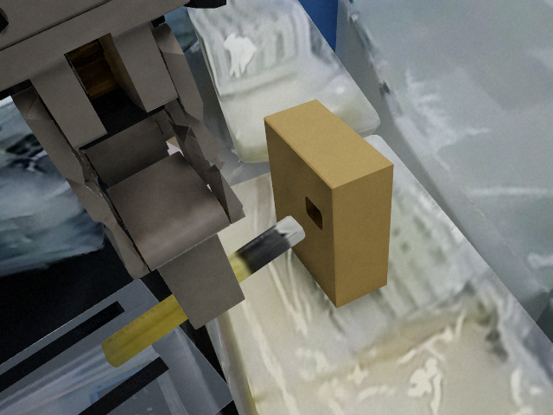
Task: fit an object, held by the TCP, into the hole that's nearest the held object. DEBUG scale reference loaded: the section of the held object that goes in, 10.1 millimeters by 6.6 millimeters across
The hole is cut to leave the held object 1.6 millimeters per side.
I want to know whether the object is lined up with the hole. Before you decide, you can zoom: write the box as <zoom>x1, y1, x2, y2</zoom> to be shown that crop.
<zoom>220, 120, 380, 280</zoom>
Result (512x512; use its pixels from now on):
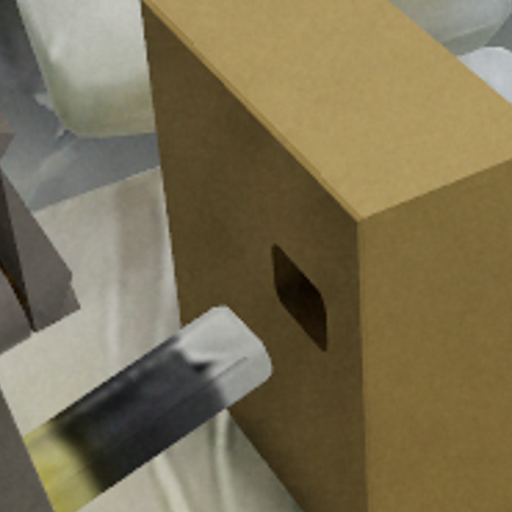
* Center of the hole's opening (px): [299, 297]
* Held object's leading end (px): [251, 336]
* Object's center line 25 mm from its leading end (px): [75, 456]
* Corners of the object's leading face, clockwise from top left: [222, 296], [266, 343], [280, 376], [236, 329]
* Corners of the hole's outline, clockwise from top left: [270, 237], [325, 298], [328, 358], [275, 297]
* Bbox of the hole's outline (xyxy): [270, 237, 328, 358]
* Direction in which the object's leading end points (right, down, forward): [0.82, -0.55, 0.16]
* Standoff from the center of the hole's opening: 8 mm
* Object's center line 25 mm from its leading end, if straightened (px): [57, 416]
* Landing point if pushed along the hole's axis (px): [313, 310]

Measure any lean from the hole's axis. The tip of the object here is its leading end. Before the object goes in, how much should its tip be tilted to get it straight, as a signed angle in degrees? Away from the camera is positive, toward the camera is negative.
+7.4°

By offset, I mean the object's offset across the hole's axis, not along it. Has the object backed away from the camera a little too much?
No

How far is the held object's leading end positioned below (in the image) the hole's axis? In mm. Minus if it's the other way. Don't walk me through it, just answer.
2

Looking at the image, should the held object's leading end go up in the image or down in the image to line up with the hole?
Up

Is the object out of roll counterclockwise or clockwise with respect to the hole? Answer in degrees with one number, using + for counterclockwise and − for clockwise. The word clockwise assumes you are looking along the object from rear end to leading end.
-1.0

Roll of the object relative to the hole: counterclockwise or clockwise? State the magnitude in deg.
Clockwise, 1.0°

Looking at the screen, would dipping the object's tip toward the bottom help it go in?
Yes
